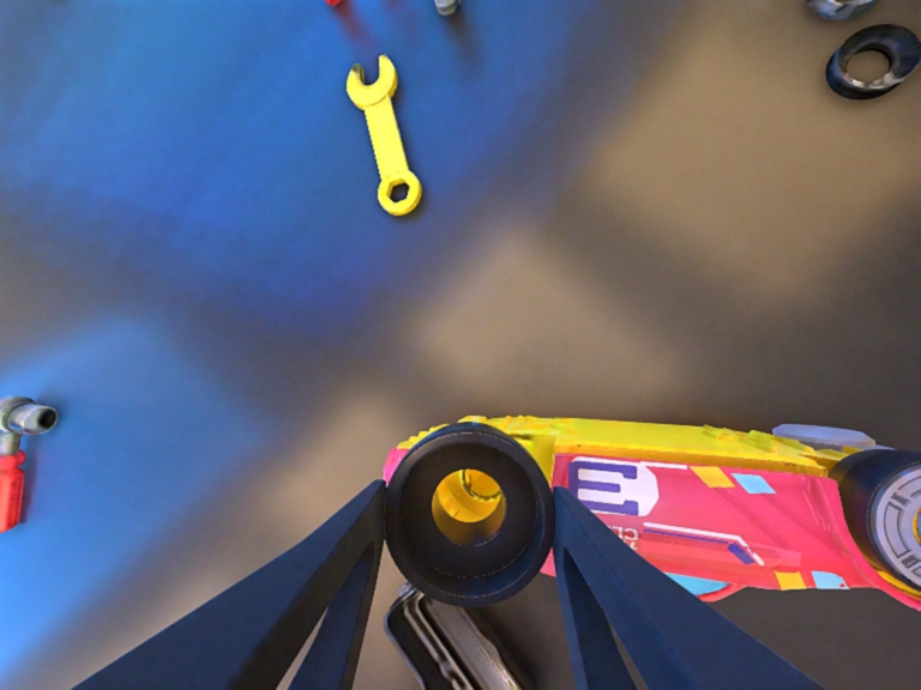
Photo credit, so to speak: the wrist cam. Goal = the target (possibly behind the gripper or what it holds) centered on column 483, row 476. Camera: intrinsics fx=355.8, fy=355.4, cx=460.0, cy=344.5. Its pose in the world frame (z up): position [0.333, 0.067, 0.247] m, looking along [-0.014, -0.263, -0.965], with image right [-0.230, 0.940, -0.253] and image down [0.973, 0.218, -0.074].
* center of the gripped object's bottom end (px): [469, 488]
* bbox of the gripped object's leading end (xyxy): [402, 421, 536, 557]
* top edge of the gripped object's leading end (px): [468, 421]
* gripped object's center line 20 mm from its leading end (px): [468, 513]
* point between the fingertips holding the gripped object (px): [468, 500]
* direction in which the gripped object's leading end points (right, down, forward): [0.03, 0.06, 1.00]
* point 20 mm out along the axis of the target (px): [472, 492]
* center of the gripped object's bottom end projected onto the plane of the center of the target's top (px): [484, 468]
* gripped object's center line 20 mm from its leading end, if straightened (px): [452, 511]
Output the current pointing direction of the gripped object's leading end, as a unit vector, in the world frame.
[0.03, -0.22, -0.97]
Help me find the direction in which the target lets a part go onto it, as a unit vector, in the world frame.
[0.00, 0.00, -1.00]
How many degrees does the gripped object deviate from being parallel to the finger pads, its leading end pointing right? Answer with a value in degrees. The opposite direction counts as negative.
0
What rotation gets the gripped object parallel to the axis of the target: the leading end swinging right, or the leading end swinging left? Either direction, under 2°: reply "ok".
right
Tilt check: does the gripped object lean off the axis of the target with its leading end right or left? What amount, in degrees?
left, 13°
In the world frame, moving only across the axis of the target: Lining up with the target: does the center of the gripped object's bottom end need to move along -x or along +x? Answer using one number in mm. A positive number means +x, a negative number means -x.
+3
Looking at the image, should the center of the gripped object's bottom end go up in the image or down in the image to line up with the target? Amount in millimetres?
down, 3 mm
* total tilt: 13°
